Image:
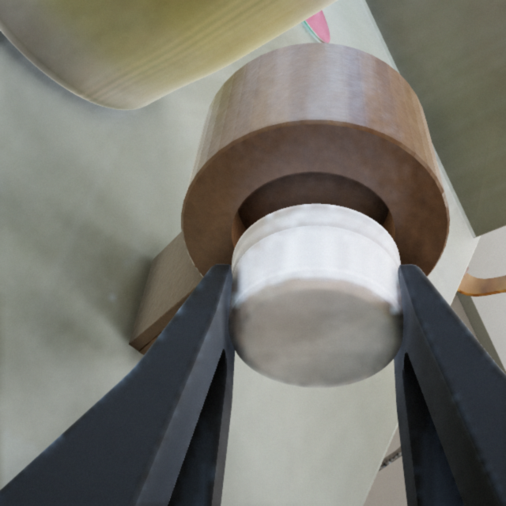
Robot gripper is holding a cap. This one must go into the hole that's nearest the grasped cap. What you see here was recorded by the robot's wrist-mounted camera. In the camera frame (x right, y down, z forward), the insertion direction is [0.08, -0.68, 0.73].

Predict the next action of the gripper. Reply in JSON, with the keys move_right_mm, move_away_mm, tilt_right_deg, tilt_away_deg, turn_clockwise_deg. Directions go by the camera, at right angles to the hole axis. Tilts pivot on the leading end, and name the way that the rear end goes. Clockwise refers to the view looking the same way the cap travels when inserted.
{"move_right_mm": -0.5, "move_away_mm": -0.3, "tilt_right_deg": 0, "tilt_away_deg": 0, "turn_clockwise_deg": 0}
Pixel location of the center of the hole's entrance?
(312, 238)
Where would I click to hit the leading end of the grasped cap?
(314, 267)
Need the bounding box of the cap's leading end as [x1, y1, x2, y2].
[232, 202, 399, 322]
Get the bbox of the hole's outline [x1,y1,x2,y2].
[231, 171, 394, 293]
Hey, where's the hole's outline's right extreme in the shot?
(394, 238)
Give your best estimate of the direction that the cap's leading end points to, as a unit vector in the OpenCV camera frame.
[0.07, -0.68, 0.73]
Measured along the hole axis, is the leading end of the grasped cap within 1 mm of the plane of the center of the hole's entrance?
no
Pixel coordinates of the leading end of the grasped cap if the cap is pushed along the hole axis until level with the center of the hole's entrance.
(314, 239)
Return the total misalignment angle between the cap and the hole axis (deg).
0.4°
